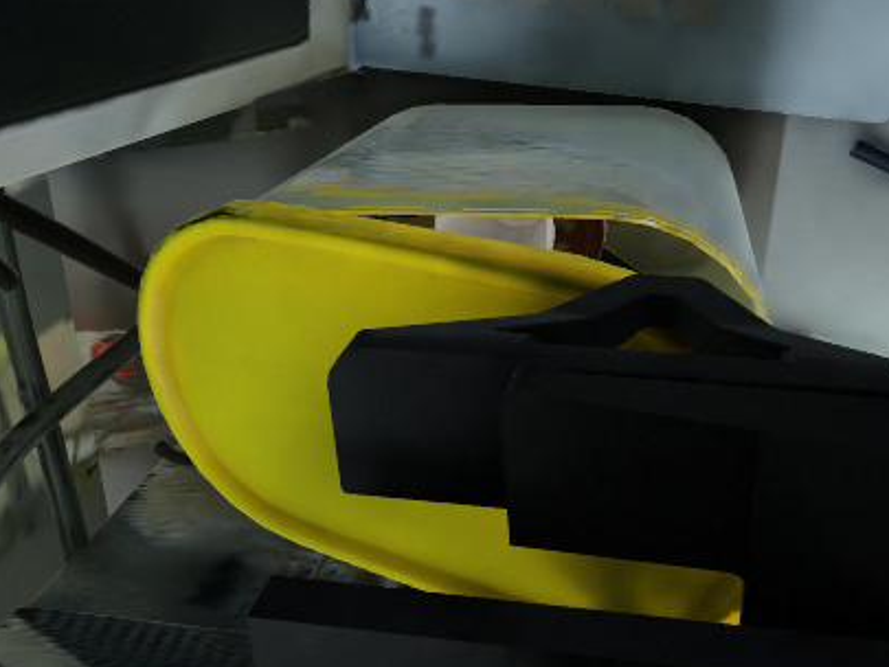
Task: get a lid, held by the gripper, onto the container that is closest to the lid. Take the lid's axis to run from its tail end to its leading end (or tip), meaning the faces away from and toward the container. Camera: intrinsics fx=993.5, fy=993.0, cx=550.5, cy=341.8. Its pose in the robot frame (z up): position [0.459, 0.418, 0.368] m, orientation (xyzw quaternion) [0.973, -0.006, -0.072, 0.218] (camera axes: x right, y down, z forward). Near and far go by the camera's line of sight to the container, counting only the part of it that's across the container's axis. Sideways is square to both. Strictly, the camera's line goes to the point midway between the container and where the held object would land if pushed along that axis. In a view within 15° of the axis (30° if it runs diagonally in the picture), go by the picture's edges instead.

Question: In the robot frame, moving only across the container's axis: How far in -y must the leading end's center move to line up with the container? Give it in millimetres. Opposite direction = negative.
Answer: 4.3
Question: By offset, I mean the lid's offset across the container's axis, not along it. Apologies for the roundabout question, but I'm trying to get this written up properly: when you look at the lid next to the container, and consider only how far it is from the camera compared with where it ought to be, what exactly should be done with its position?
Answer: Move it farther from the camera
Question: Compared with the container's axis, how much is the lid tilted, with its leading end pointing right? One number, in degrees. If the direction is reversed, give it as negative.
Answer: 17.7
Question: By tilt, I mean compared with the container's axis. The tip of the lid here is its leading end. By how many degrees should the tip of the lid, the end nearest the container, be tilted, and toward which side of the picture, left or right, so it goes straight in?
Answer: 17.7° to the left
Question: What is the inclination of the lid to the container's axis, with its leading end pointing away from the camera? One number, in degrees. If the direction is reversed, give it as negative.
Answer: -10.2
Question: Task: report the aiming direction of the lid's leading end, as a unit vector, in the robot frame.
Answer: [0.35, 0.01, -0.94]
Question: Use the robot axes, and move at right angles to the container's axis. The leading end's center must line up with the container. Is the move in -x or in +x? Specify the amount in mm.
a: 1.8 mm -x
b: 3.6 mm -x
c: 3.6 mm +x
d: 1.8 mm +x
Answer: a
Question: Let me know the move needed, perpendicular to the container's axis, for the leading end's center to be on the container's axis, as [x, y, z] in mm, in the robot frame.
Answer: [-1.8, -4.3, 0.0]
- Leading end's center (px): (431,411)
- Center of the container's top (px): (457,363)
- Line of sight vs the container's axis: 29.8°
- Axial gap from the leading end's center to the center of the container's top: 32.4 mm
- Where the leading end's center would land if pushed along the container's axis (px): (463,349)
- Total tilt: 20.4°
